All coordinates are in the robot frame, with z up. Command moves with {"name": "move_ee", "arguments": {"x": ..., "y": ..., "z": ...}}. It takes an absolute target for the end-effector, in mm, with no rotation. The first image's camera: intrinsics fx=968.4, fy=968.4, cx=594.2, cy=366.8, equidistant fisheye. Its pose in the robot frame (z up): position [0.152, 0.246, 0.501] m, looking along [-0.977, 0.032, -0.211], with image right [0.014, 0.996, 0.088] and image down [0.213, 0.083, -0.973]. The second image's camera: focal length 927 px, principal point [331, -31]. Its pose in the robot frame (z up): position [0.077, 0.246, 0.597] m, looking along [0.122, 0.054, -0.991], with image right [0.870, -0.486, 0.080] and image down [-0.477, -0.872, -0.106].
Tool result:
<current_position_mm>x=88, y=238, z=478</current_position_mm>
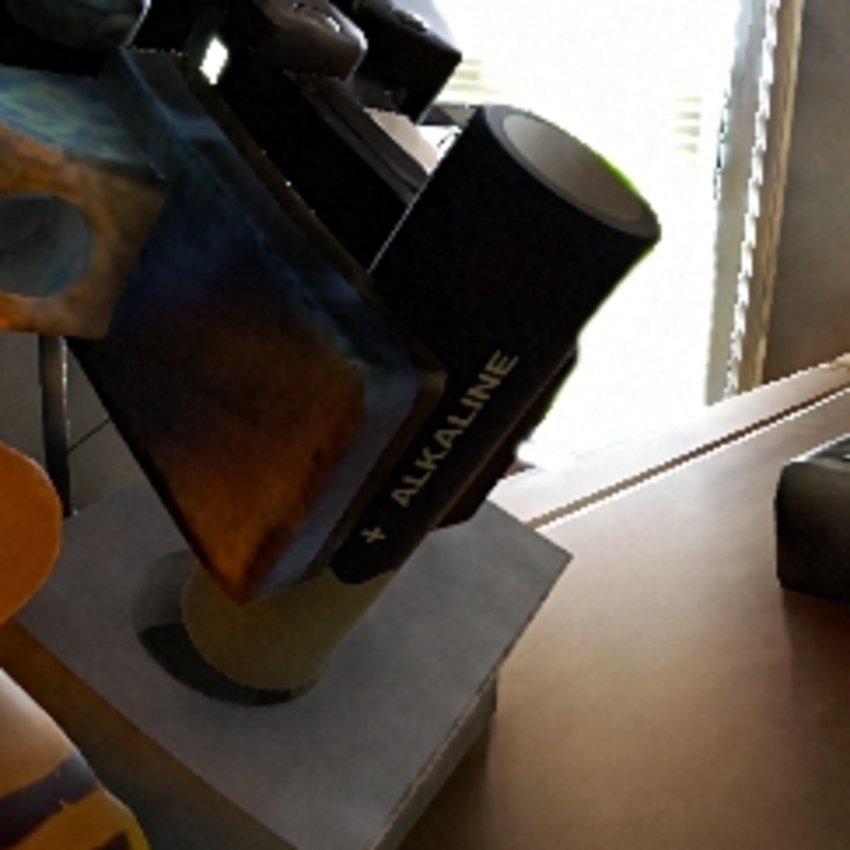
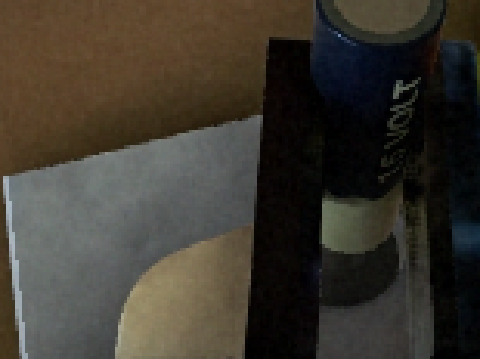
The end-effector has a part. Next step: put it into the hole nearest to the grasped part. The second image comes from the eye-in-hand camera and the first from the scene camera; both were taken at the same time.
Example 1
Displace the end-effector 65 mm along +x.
{"name": "move_ee", "arguments": {"x": 153, "y": 238, "z": 478}}

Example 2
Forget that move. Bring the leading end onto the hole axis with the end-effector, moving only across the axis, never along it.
{"name": "move_ee", "arguments": {"x": 85, "y": 236, "z": 479}}
